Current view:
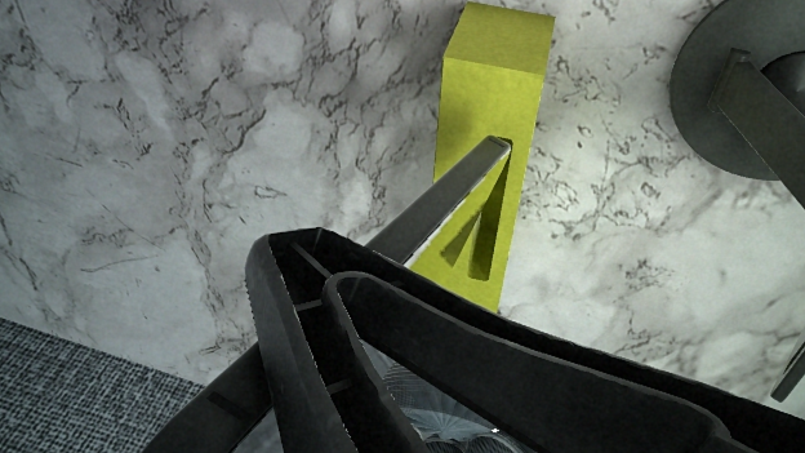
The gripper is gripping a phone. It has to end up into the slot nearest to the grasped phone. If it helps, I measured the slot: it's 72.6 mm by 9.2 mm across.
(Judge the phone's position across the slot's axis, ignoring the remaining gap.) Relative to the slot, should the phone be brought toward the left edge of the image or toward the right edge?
It should be brought toward the right edge.

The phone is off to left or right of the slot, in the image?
Left

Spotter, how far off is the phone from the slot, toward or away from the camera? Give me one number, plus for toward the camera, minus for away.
+16.1 mm

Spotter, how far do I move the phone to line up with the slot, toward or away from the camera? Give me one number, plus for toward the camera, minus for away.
-16.1 mm

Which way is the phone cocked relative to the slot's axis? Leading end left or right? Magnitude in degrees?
11.2° right

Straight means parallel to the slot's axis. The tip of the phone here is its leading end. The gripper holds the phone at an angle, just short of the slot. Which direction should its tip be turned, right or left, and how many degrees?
Left, 11.2 degrees

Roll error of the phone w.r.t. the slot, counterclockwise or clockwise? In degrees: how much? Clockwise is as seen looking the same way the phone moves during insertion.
13.8° clockwise

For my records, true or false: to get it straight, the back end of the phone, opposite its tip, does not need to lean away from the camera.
False
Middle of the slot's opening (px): (487, 215)
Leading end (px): (462, 223)
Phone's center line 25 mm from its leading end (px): (435, 255)
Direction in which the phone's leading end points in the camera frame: [0.29, -0.30, 0.91]
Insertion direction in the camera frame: [0.17, -0.62, 0.76]
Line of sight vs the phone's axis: 28.9°
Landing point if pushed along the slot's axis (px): (475, 177)
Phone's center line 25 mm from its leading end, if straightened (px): (446, 281)
